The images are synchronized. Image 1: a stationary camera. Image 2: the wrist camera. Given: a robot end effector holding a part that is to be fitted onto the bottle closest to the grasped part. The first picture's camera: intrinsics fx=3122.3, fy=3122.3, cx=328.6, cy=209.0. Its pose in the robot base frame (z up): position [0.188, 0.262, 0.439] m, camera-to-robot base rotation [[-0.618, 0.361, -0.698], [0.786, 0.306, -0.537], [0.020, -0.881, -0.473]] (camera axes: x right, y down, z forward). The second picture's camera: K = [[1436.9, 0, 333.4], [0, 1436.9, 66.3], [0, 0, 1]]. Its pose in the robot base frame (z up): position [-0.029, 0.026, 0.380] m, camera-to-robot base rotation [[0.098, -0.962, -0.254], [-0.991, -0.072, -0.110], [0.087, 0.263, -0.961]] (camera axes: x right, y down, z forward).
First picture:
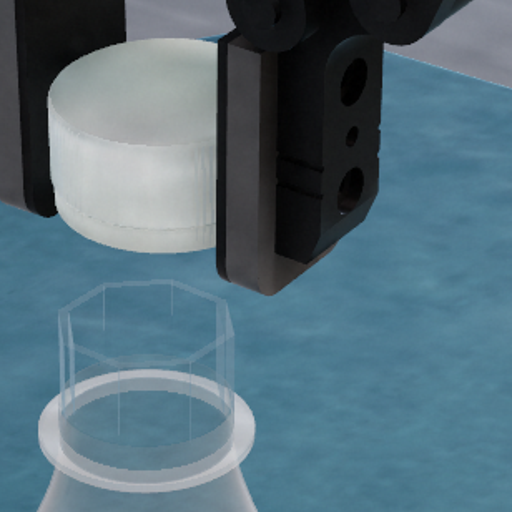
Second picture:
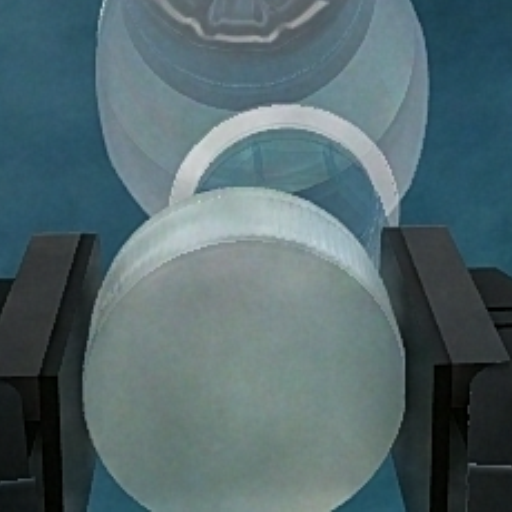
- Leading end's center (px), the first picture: (167,196)
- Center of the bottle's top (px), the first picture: (145,322)
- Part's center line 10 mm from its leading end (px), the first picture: (165,132)
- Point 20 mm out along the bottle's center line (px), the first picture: (144,197)
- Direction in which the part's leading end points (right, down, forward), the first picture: [0.00, 0.86, 0.50]
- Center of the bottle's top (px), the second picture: (292,266)
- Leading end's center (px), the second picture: (241,323)
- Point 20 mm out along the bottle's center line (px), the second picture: (303,338)
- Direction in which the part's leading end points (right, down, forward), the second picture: [-0.09, -0.23, 0.97]
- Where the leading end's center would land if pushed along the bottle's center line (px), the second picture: (236,238)
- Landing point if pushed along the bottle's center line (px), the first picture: (168,348)
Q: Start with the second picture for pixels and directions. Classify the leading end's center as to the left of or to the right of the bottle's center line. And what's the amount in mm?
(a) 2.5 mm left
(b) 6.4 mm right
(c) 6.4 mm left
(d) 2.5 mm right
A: c
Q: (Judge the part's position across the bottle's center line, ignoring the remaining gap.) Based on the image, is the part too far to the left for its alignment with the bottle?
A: Yes
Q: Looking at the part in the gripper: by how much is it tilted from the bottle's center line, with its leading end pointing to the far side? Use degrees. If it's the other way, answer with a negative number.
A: 2
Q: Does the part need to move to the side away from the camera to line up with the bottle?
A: Yes
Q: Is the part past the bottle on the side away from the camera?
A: No
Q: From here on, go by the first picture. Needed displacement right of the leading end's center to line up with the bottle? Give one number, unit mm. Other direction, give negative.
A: -3.2
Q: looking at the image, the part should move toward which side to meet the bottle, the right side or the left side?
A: the left side
